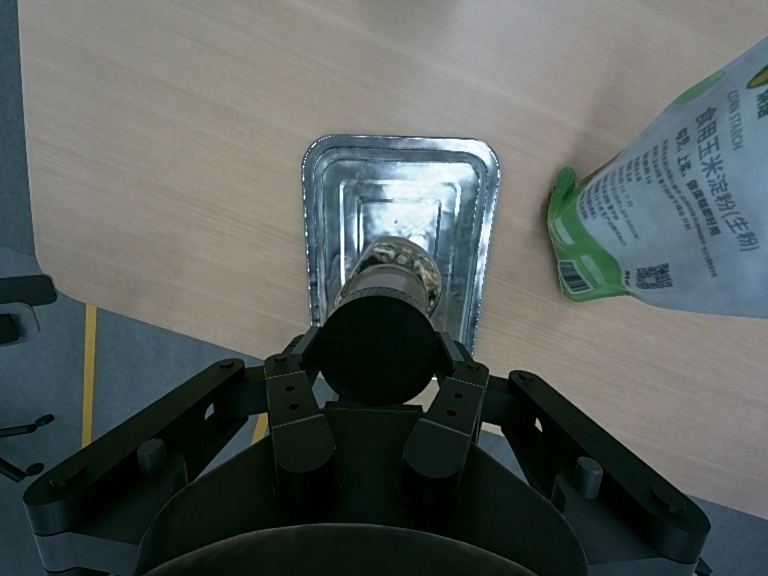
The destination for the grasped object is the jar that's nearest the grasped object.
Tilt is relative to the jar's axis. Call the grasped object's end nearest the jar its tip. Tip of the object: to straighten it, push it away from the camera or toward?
Toward
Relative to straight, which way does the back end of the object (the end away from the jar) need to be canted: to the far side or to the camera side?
Far side
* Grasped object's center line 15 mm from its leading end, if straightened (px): [377, 353]
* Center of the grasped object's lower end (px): [379, 339]
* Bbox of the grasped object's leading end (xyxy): [324, 286, 433, 388]
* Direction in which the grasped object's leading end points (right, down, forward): [0.01, -0.22, 0.97]
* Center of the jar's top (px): [386, 312]
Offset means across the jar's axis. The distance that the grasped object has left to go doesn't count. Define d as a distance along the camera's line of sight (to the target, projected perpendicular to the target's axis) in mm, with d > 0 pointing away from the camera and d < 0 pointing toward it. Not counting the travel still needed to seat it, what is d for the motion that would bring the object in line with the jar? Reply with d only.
-3.3
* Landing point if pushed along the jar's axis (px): [381, 316]
